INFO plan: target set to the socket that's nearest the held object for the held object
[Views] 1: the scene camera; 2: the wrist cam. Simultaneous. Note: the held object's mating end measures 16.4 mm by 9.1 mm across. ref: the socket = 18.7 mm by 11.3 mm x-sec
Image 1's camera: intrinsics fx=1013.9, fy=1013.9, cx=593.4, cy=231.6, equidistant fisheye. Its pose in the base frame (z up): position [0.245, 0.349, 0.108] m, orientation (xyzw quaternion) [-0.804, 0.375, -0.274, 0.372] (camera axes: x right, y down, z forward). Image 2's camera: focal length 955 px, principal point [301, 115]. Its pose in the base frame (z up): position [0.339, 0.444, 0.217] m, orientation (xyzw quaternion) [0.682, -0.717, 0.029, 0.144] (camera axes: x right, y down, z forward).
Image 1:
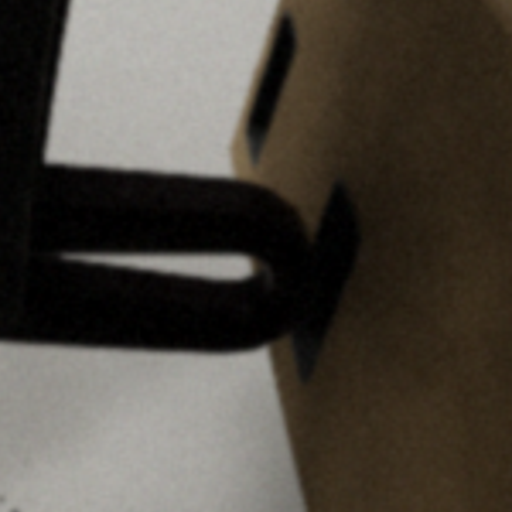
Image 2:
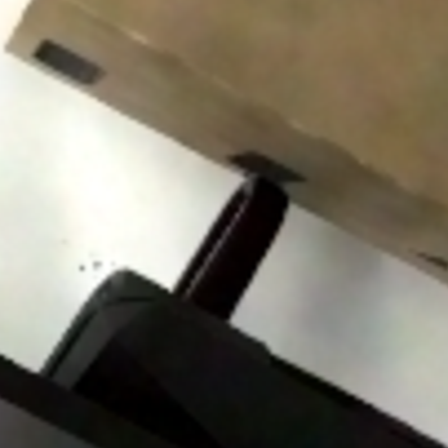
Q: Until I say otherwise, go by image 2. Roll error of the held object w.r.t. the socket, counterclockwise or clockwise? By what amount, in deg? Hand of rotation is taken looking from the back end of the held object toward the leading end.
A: counterclockwise, 1°
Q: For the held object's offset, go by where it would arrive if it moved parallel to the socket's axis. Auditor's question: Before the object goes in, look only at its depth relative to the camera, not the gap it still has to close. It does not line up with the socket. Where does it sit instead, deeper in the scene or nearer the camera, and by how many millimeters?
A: Nearer the camera, 2 mm
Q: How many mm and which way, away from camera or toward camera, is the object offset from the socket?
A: 2 mm toward the camera.
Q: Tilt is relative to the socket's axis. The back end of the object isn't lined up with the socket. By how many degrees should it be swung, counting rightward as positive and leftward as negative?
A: +6°
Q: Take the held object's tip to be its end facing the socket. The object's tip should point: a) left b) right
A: a
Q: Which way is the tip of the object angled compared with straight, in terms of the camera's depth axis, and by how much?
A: Toward the camera, 7°
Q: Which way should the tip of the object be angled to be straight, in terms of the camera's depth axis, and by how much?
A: Away from the camera, 7°
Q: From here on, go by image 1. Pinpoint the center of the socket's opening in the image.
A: [320, 282]
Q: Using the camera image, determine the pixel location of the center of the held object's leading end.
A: [313, 273]
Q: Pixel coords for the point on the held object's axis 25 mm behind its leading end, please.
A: [59, 256]
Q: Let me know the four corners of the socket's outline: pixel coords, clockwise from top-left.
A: [338, 175], [361, 242], [305, 387], [287, 315]
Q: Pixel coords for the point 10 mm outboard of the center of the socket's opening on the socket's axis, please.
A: [226, 269]
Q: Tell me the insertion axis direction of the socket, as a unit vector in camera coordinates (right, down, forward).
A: [0.82, 0.15, 0.55]
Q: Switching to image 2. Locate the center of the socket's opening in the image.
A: [264, 169]
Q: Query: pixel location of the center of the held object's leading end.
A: [272, 181]
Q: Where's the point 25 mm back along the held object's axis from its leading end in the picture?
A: [203, 298]
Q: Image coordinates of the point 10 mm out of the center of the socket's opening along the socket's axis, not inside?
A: [242, 216]
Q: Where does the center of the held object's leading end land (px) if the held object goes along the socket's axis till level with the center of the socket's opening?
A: [276, 172]
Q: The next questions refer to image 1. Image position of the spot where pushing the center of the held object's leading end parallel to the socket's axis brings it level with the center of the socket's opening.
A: [330, 275]
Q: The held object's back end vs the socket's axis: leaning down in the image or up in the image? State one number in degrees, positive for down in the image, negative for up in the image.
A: 4
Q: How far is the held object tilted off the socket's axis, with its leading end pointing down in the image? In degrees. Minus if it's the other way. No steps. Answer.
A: -4
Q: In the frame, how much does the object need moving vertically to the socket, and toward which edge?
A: 1 mm, toward the bottom edge
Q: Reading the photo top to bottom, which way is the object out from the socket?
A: Toward the top
